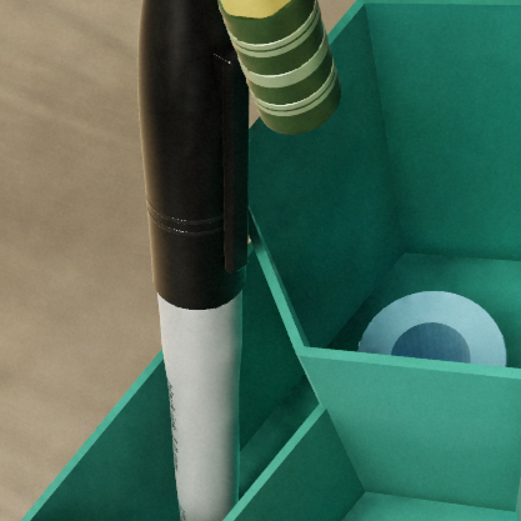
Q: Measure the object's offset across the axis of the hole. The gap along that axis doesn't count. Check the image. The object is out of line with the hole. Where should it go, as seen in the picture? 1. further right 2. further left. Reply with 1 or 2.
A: 1

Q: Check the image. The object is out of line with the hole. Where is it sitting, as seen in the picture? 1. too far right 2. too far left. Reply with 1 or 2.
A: 2

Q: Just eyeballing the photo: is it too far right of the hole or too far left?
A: It's too far left.

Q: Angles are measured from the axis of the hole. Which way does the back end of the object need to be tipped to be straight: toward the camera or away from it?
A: The back end needs to be tipped toward the camera.

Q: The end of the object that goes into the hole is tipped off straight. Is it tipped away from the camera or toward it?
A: toward

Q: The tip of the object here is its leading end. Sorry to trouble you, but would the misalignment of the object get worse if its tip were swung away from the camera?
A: No

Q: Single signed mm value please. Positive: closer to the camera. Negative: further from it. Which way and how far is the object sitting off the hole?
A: 3.1

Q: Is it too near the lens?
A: Yes

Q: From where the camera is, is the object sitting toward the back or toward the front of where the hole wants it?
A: front

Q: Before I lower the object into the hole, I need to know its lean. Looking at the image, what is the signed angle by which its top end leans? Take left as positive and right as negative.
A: 2°
